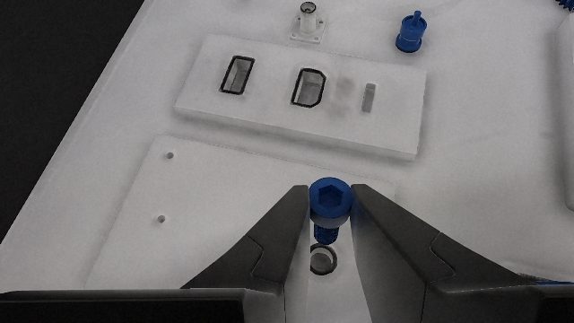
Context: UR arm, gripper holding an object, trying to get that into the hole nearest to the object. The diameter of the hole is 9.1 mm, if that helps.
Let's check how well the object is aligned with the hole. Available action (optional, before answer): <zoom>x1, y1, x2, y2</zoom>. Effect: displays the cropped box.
<zoom>280, 200, 380, 300</zoom>
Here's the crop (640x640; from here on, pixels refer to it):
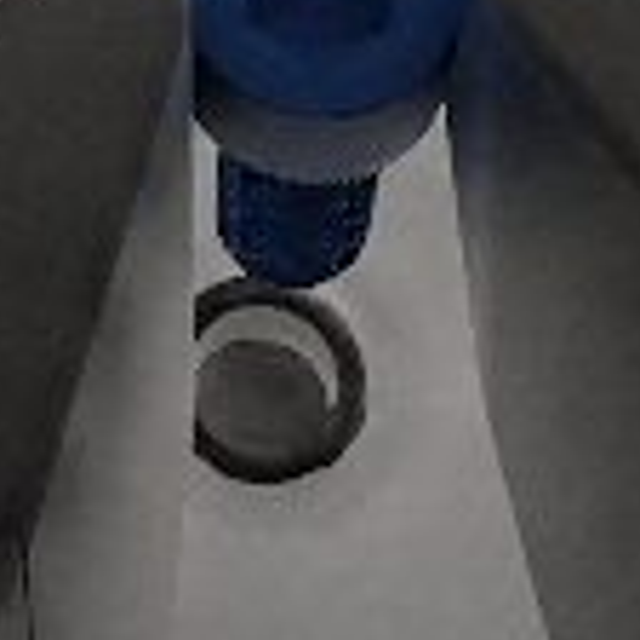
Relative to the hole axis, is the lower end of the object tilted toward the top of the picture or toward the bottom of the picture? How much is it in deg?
Down, 4 degrees
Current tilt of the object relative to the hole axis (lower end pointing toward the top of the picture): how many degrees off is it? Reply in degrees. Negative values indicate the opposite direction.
-4
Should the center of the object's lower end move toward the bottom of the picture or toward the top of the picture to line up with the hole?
Down
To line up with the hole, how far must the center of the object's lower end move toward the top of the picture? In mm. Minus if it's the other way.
-2
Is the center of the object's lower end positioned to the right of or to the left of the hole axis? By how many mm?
Right, 1 mm
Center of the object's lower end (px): (293, 216)
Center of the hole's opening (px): (262, 378)
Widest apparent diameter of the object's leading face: 157 px
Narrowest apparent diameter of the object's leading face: 145 px
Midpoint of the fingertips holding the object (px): (292, 14)
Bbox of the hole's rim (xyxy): [187, 303, 337, 455]
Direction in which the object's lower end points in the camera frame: [0.04, 0.52, 0.86]
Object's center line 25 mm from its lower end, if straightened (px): (323, 42)
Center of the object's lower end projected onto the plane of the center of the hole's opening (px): (269, 352)
